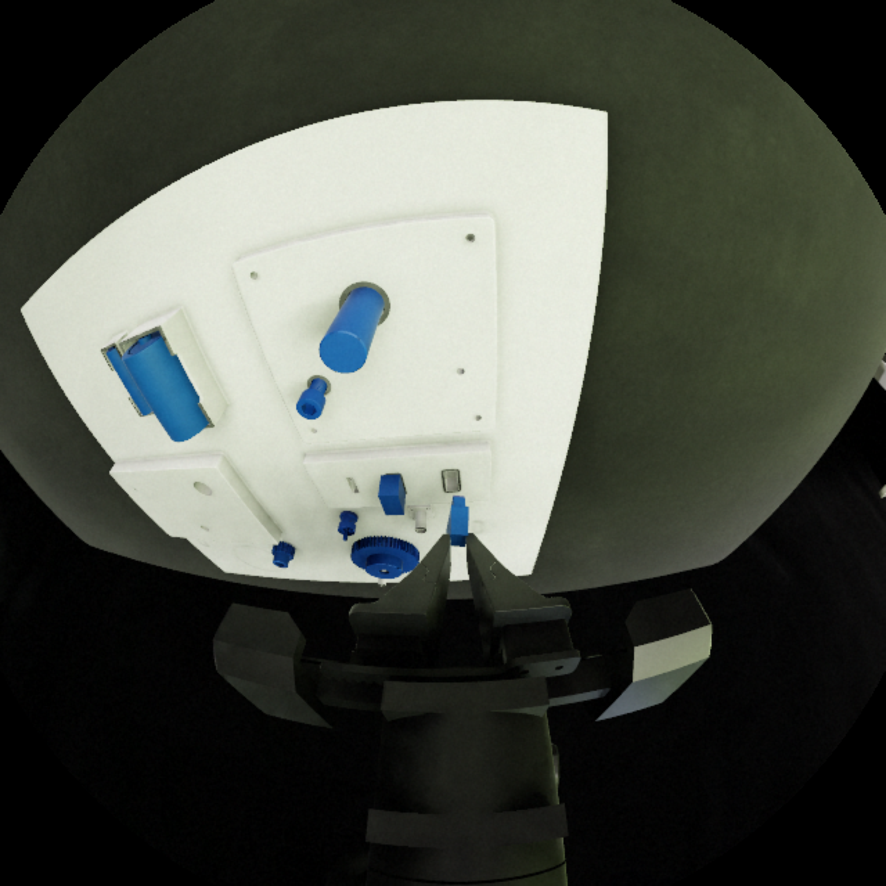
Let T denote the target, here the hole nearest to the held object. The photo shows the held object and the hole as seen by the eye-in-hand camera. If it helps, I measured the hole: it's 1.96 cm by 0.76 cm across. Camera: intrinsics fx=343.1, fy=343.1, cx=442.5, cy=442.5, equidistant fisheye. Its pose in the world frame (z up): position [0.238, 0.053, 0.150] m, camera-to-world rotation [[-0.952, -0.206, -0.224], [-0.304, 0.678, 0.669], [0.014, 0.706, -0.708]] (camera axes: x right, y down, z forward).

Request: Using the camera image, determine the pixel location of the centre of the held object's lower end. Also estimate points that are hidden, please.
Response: (456, 507)
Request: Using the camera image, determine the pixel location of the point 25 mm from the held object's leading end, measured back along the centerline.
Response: (458, 539)
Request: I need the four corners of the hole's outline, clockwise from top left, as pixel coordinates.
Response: (444, 471), (456, 470), (458, 490), (446, 491)
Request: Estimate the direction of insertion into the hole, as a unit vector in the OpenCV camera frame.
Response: [-0.01, -0.71, 0.71]
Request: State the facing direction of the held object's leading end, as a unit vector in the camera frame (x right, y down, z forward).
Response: [0.00, -0.54, 0.84]
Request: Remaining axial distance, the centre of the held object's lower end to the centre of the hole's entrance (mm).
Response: 22 mm
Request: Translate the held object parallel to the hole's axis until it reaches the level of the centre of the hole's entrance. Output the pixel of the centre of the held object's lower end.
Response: (455, 478)
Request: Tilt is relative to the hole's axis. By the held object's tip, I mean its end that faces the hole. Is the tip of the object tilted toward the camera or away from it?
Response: away
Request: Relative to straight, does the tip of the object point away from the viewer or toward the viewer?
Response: away
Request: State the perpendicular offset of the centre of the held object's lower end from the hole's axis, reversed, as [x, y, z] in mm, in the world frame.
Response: [1.4, 3.2, 0.0]
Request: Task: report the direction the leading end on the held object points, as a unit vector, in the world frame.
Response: [-0.07, 0.19, -0.98]
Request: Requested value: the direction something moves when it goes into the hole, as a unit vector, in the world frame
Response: [0.00, 0.00, -1.00]
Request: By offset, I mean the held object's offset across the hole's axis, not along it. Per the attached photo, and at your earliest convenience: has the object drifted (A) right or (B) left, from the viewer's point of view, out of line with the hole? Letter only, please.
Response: A
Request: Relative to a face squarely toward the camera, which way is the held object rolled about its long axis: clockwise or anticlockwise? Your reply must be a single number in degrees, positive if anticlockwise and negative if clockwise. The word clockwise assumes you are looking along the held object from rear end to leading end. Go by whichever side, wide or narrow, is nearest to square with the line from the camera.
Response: -11
